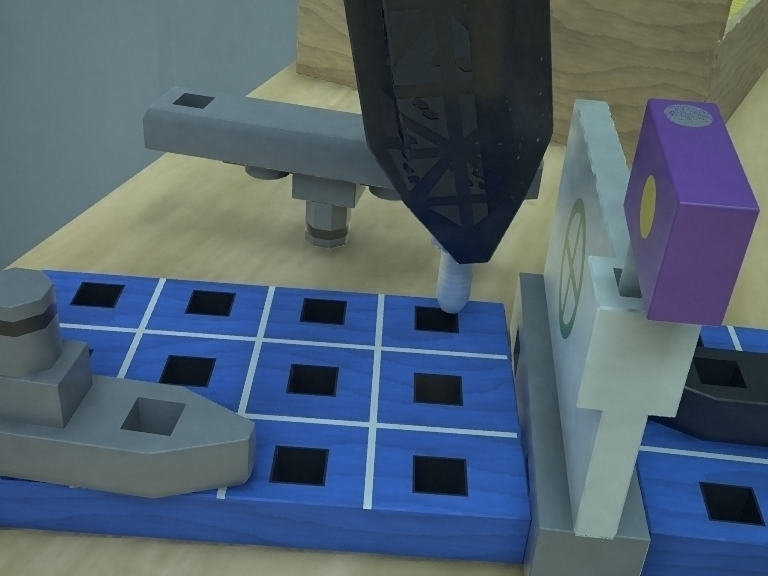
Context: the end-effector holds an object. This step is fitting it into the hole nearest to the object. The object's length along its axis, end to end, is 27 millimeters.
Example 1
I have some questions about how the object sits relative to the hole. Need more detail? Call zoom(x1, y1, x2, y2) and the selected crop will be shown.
zoom(380, 250, 510, 380)
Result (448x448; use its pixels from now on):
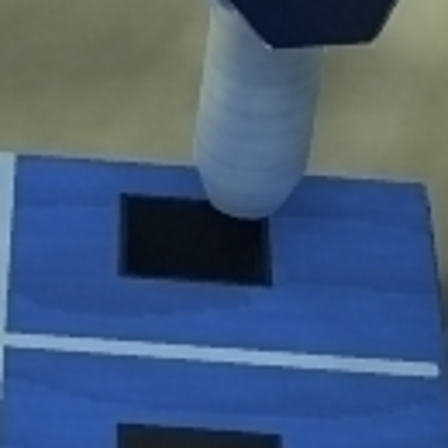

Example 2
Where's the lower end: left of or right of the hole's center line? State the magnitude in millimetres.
2.5 mm right

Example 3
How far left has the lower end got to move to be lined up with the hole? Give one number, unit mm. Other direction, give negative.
2.5

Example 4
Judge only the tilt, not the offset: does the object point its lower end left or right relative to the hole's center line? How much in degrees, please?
1 deg left

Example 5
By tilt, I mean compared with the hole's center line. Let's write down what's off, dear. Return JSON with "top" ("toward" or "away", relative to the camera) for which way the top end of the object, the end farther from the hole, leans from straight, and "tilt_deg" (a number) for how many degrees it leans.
{"top": "toward", "tilt_deg": 4}

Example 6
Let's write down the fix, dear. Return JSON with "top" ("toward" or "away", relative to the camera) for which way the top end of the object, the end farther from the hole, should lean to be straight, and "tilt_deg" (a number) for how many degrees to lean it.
{"top": "away", "tilt_deg": 4}
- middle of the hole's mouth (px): [194, 239]
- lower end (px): [244, 199]
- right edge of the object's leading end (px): [290, 205]
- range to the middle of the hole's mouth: 19.1 cm
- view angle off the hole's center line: 57 deg
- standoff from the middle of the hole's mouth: 3.0 mm
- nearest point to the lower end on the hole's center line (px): [199, 194]
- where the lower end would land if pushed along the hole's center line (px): [238, 244]
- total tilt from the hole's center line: 4 deg
